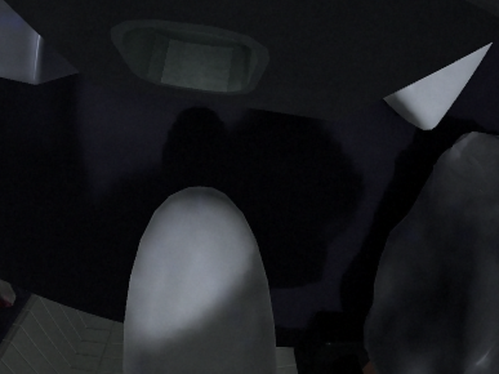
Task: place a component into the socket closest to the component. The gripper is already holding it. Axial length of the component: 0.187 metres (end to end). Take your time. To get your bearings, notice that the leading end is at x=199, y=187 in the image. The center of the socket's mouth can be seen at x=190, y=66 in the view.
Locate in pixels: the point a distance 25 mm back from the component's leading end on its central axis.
x=199, y=281

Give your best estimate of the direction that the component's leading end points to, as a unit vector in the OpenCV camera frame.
[0.01, -0.99, 0.16]

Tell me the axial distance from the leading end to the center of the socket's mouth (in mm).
28.3

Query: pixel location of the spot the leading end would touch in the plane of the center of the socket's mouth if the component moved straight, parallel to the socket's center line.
x=215, y=80

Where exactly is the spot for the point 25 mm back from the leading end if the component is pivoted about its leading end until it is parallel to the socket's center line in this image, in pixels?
x=187, y=280

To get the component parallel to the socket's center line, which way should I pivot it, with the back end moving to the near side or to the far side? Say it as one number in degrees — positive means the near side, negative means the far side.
0

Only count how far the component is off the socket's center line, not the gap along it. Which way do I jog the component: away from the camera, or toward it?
toward

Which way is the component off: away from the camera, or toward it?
away

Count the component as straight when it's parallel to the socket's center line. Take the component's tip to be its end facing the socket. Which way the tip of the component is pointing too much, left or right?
It points too much to the left.

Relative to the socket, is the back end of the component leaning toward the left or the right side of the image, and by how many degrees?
Toward the right side, 7 degrees
